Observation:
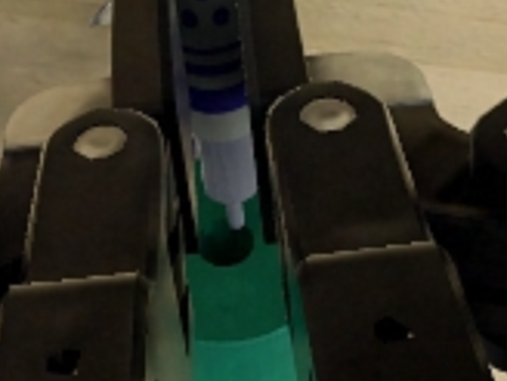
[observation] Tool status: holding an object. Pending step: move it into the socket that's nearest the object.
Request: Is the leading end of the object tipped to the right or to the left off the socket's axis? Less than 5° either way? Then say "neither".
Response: neither

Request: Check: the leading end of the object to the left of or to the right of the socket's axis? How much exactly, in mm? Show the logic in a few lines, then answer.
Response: Leading end at [236, 226], socket at [225, 242]
Gap along the axis ≈ 3.7 mm
Pushed straight in, it lands at [238, 241]
Its miss has a component of 12.9 px to the right
Scale that way ≈ 6.47 px/mm
Offset = 12.9 / 6.47 = 2.0 mm
Final answer: 2.0 mm right

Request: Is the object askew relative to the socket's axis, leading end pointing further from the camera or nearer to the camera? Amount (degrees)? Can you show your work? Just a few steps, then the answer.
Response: If it were straight, the object would be seen about 36° from end-on
It's seen about 48° from end-on
Its back end leans 48 - 36 = 12° further from the camera, so its leading end points nearer to the camera
Final answer: 12° nearer
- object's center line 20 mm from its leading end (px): [223, 122]
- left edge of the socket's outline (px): [196, 245]
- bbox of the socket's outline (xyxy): [196, 218, 254, 266]
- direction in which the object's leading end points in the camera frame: [0.11, 0.83, 0.54]
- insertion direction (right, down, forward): [0.08, 0.71, 0.70]
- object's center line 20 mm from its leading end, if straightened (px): [229, 140]
